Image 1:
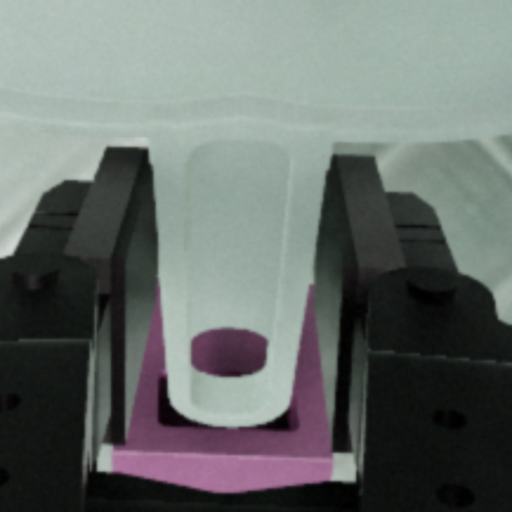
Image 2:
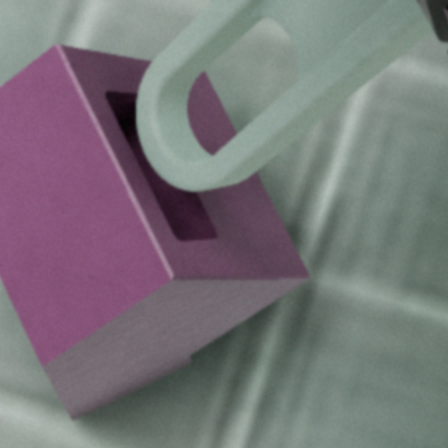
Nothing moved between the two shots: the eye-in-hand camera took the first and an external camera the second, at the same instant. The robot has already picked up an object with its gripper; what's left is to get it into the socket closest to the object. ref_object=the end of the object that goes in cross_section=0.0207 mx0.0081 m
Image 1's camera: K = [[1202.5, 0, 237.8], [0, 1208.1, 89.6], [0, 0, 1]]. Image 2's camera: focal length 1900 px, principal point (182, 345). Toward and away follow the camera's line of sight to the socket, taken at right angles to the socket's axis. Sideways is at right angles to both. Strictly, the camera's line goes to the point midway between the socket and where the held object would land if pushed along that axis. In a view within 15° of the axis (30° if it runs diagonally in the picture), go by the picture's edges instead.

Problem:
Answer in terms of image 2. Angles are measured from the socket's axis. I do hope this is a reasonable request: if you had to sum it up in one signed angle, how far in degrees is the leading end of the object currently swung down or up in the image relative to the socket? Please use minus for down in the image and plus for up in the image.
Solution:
-5°
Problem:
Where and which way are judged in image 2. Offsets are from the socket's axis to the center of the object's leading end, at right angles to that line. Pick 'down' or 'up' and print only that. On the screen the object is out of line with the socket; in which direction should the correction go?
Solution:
down
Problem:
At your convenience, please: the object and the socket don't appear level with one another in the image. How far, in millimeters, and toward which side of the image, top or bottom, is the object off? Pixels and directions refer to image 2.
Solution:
Toward the top, 2 mm
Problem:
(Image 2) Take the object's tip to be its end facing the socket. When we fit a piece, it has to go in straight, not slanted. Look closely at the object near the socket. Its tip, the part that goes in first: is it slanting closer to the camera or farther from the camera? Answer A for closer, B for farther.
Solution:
B
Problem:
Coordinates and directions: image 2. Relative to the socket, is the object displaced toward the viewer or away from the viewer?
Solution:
Toward the viewer
